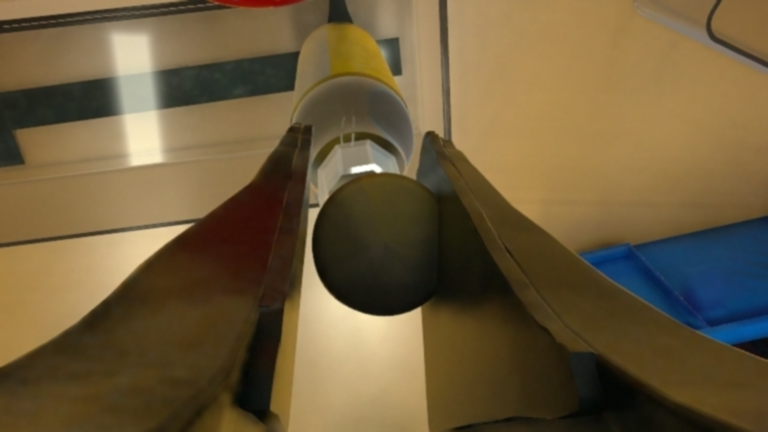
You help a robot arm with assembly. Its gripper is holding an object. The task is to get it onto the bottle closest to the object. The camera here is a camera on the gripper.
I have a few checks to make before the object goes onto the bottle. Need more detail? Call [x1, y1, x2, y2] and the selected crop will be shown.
[240, 140, 500, 400]
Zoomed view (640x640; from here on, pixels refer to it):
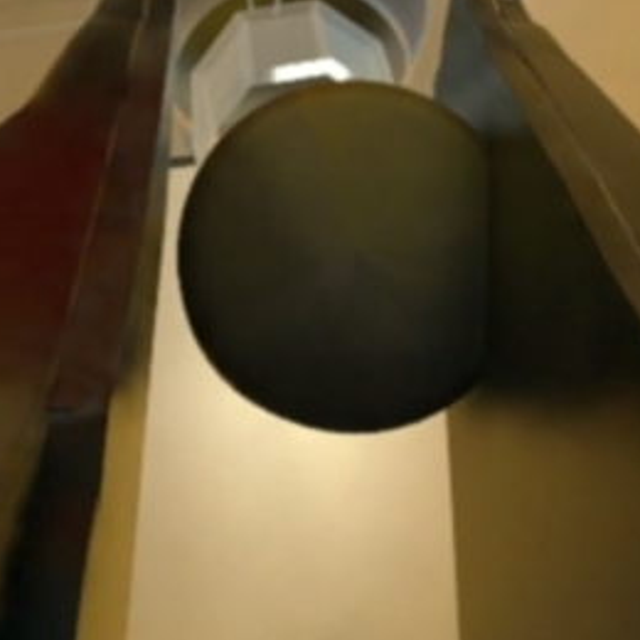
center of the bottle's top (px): [303, 161]
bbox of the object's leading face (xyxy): [180, 122, 483, 426]
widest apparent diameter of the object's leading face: 306 px
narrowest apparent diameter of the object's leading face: 302 px
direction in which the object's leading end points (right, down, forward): [-0.11, 0.14, 0.98]
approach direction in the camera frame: [-0.10, -0.47, 0.88]
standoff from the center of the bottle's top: 12.1 mm
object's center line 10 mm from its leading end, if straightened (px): [345, 335]
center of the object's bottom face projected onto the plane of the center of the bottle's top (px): [322, 206]

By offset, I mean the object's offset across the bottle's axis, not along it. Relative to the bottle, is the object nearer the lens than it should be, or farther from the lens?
Farther

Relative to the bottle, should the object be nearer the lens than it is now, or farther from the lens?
Nearer

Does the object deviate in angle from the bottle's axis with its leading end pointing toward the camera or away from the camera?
away

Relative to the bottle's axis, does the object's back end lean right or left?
right

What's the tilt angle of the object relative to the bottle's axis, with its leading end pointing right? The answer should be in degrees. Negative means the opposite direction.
-6
